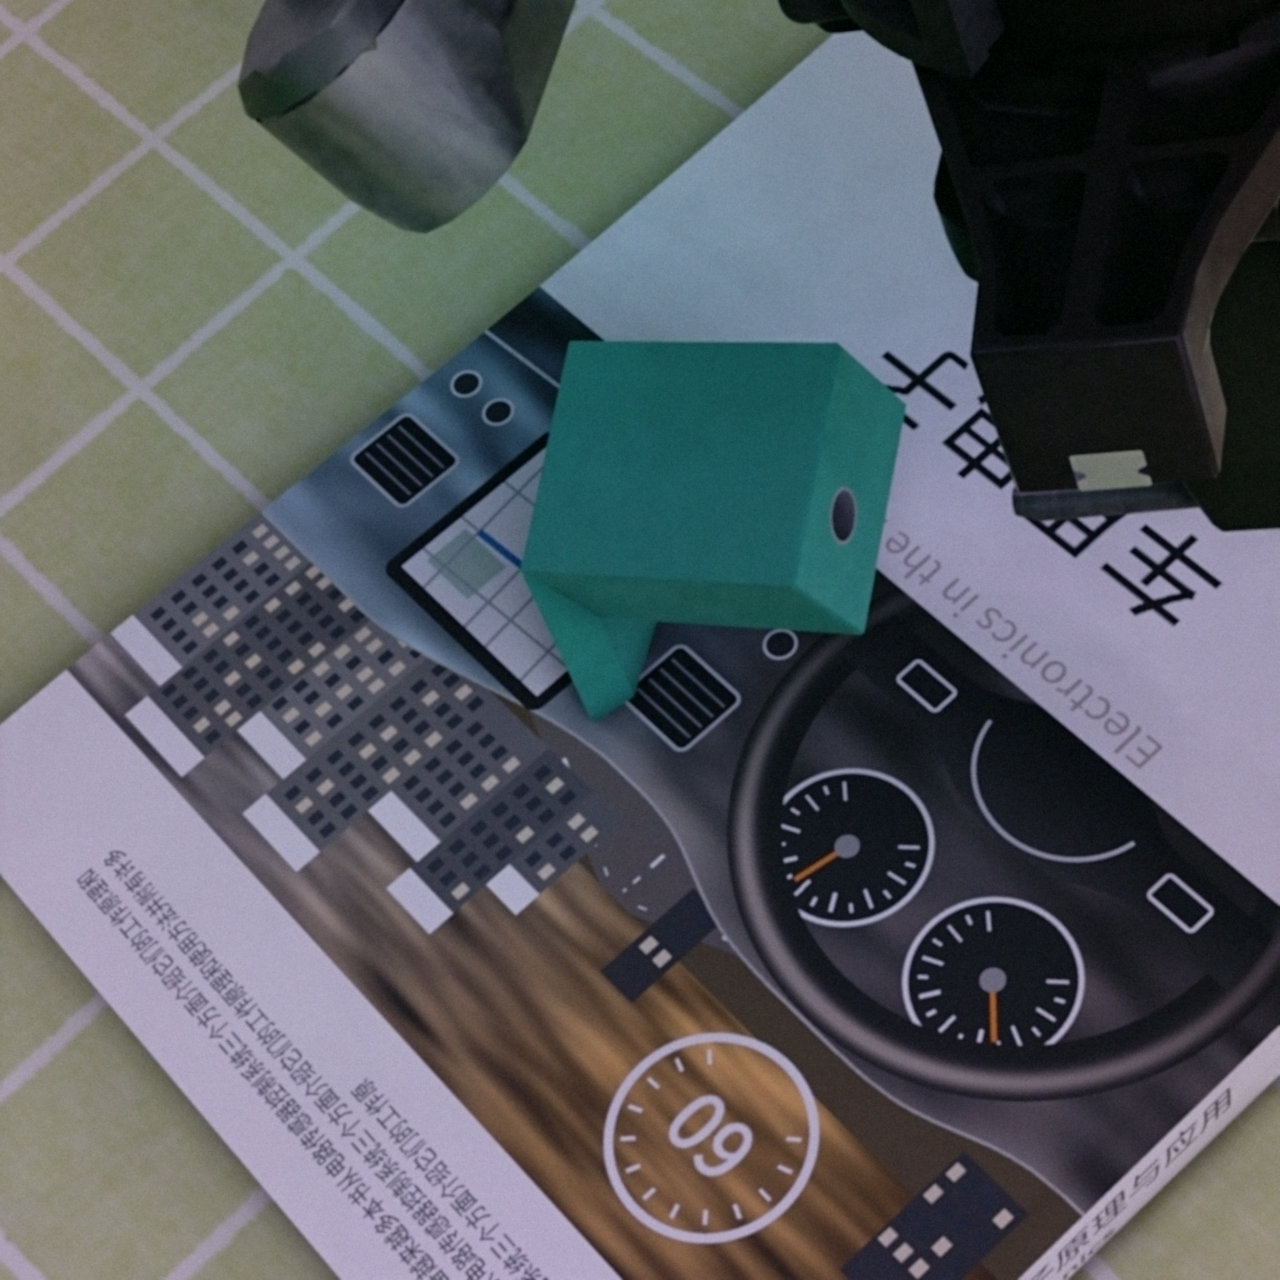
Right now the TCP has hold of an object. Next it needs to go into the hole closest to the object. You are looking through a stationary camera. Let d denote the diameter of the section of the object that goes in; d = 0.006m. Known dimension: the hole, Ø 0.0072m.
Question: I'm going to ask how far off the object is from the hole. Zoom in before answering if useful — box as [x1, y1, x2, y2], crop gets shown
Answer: [740, 260, 1200, 720]
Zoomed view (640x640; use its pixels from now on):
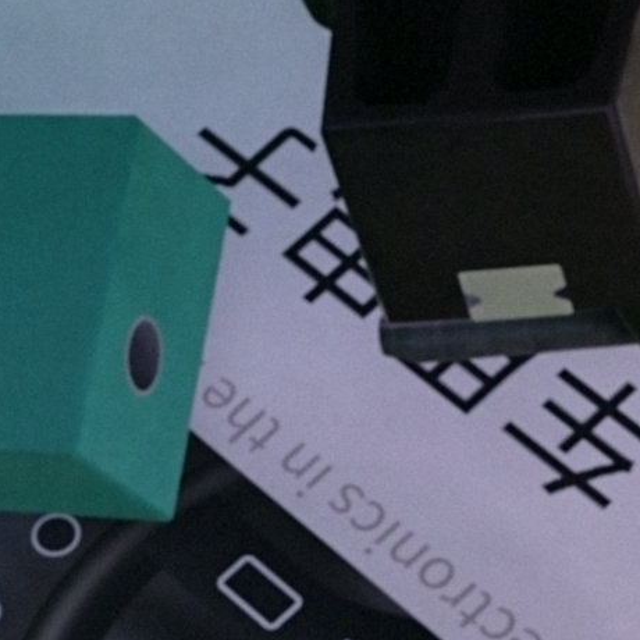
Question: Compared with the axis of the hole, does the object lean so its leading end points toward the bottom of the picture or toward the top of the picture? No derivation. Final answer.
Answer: Down
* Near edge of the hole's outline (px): x=128, y=355
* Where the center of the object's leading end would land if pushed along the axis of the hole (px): x=147, y=327
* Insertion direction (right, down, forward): [-0.86, -0.06, 0.51]
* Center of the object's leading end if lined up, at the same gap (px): x=380, y=365
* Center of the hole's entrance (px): x=144, y=355
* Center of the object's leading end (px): x=383, y=336
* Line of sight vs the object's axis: 74.6°
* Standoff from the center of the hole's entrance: 25.9 mm
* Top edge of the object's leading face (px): x=382, y=311
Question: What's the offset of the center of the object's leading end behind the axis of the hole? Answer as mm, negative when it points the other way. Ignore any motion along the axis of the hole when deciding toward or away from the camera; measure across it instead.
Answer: 0.4
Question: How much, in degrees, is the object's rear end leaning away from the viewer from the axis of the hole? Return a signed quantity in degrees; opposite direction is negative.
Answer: 7.6
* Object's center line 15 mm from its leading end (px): x=534, y=322
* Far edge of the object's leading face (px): x=390, y=336
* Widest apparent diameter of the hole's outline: 70 px
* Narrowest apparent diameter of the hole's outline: 32 px
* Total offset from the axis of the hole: 2.9 mm
